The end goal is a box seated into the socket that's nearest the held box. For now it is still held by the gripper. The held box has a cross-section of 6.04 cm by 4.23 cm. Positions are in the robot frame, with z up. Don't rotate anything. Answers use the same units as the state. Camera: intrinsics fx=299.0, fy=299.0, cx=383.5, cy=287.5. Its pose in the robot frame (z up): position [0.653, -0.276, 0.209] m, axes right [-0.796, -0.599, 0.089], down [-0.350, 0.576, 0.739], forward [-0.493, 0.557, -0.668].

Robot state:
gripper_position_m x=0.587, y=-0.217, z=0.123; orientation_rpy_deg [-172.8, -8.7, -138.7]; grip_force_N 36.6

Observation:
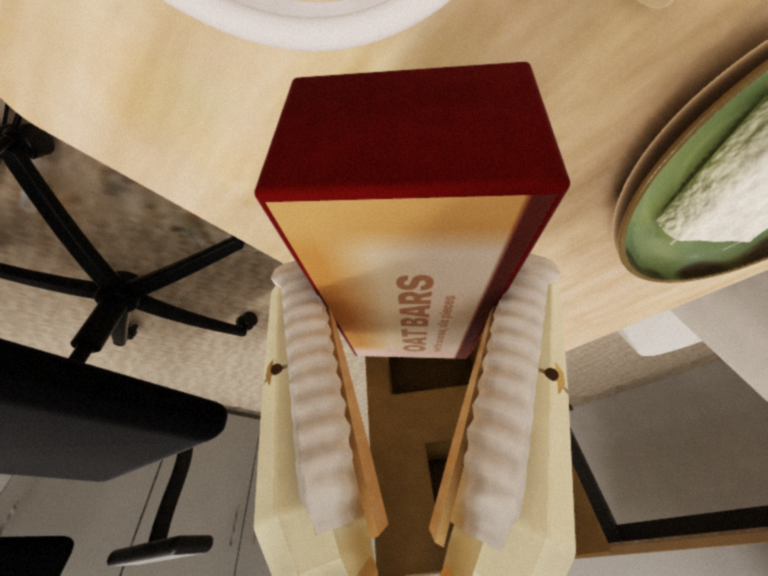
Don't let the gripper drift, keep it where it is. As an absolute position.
x=0.587, y=-0.217, z=0.123
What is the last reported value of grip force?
36.6 N
